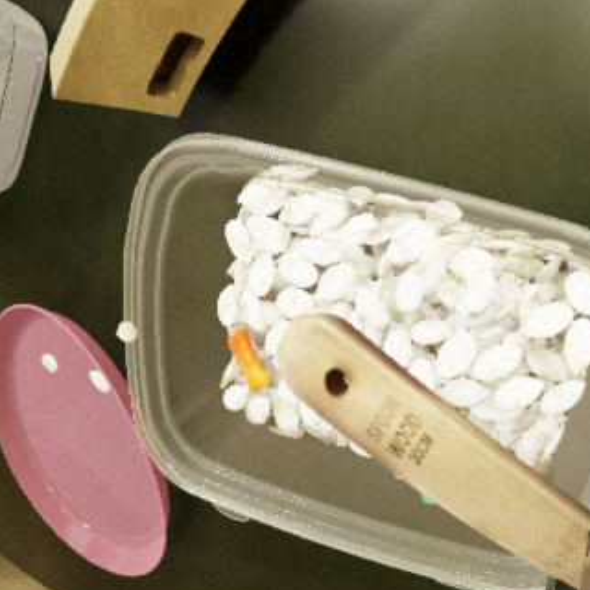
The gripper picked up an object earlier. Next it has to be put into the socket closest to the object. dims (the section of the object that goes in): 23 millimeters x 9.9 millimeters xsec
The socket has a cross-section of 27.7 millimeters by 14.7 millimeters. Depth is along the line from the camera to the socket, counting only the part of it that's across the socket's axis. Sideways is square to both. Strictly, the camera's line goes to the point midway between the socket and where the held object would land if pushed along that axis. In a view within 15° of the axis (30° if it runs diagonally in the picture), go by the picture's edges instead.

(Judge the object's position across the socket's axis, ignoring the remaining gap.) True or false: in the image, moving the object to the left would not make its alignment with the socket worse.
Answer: False

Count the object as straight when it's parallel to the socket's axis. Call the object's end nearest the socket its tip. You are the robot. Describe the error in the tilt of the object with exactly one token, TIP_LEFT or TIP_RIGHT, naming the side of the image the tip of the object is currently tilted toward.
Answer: TIP_LEFT

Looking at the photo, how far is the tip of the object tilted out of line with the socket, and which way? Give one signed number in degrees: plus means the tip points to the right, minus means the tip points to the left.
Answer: -15°

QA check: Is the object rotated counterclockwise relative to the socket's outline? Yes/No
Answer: No

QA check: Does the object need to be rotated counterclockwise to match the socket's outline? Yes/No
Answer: Yes

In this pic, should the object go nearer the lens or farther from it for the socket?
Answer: Nearer
